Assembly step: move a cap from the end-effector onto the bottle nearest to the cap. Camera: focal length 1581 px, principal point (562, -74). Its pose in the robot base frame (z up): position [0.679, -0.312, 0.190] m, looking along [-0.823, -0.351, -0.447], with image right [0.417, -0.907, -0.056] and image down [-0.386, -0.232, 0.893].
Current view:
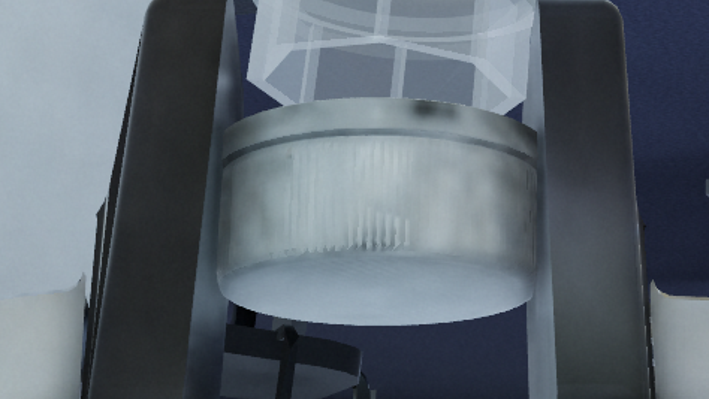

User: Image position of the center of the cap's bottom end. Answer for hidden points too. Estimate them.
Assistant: (384, 152)
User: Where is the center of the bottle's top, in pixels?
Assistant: (386, 88)
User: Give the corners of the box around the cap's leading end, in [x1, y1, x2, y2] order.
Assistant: [215, 96, 550, 198]
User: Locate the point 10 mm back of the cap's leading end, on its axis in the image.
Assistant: (380, 267)
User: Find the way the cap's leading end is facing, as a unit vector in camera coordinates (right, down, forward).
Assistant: [-0.02, -0.90, 0.44]
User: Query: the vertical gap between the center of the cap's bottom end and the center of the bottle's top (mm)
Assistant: 3.8
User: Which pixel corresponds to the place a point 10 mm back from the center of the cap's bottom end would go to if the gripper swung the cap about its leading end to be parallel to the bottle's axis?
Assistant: (371, 266)
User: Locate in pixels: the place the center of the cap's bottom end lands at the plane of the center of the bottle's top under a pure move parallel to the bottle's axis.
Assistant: (388, 110)
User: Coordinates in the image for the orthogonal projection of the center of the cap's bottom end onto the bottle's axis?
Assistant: (381, 131)
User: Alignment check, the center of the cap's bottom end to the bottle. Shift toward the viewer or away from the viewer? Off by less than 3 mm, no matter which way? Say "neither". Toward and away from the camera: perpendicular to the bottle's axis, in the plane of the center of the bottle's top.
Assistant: toward
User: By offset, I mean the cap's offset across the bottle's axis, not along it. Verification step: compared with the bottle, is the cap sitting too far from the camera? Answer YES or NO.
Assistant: YES
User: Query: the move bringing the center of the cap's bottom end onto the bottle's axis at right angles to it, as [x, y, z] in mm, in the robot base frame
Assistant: [5.1, 1.9, 0.0]
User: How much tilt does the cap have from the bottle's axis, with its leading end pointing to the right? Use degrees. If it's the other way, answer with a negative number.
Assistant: -4
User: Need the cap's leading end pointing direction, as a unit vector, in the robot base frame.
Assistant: [-0.02, 0.07, -1.00]
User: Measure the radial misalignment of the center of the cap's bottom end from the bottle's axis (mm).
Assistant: 5.5
